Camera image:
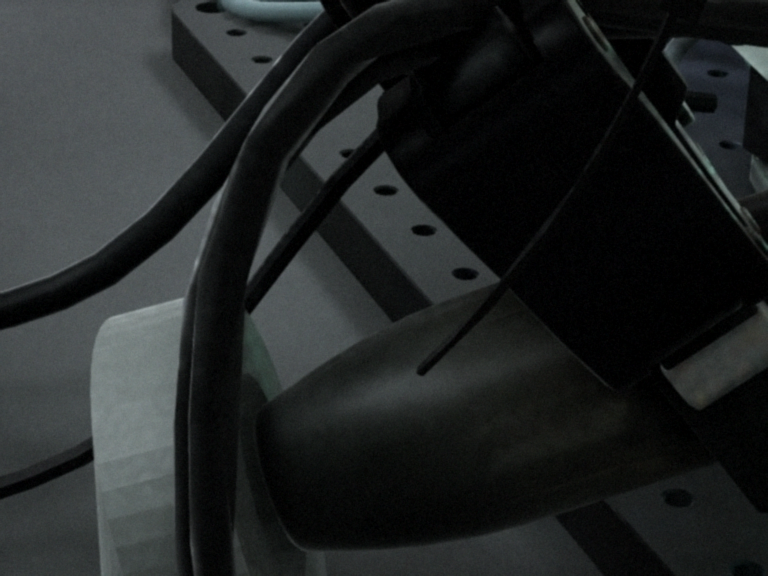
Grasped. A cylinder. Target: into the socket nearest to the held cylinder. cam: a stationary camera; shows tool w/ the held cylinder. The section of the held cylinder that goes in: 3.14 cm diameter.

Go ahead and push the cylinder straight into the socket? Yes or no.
No. Swing the cylinder's rear end 4.0 degrees down in the image, pivoting on its leading end. Move the cylinder 3 mm away from the camera. Then slide it straight in.
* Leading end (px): (277, 481)
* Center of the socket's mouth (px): (272, 479)
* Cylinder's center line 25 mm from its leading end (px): (418, 434)
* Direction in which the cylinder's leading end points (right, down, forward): [-0.94, 0.32, 0.11]
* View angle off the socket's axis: 78.4 degrees
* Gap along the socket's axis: 1 mm
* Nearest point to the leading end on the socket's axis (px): (279, 478)
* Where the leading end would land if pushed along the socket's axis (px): (270, 483)
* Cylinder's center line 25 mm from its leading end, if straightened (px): (421, 444)
